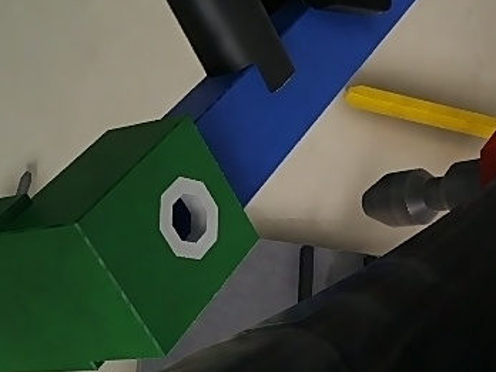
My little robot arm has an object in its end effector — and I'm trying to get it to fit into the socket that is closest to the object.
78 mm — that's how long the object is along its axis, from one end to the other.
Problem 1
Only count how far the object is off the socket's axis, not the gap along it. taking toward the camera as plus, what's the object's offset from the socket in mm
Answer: +11.9 mm
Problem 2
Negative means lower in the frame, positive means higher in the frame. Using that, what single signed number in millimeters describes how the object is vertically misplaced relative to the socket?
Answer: -1.1 mm
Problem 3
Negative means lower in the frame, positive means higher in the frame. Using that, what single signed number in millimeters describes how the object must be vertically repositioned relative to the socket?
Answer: +1.1 mm
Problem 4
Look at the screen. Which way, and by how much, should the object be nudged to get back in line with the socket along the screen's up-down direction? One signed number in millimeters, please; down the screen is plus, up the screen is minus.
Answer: -1.1 mm
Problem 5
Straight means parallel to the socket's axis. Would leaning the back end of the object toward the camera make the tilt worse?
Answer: Yes
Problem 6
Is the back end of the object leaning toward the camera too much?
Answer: Yes
